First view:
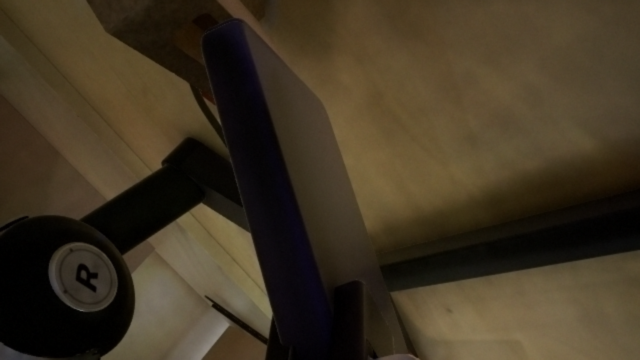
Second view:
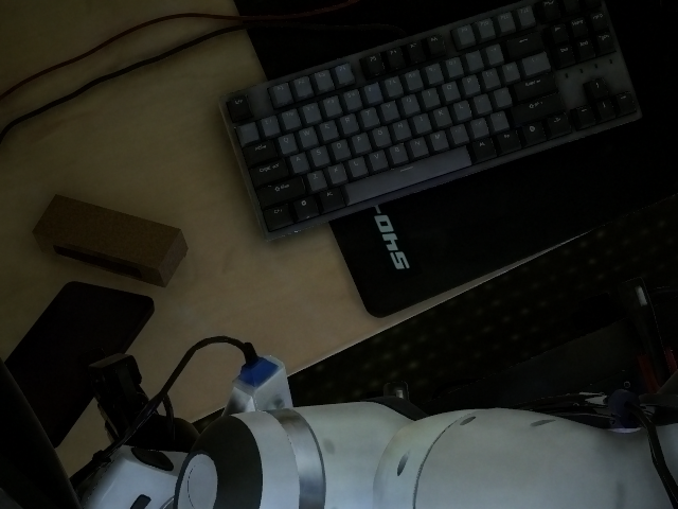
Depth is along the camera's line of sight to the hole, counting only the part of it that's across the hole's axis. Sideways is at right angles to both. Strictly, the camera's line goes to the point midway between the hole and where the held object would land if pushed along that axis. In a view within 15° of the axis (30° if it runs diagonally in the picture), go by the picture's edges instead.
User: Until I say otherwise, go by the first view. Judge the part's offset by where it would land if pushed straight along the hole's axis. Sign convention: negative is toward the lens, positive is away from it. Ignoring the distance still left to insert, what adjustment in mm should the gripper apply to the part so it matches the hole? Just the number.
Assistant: 23.5
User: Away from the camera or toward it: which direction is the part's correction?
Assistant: Away from the camera.
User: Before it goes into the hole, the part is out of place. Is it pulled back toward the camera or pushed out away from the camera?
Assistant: Pulled back
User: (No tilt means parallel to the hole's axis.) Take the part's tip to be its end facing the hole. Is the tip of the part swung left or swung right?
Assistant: It's swung right.
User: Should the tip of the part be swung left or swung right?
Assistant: It should be swung left.
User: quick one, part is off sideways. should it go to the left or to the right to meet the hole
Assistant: to the left
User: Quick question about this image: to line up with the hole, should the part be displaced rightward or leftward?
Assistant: It should be displaced leftward.
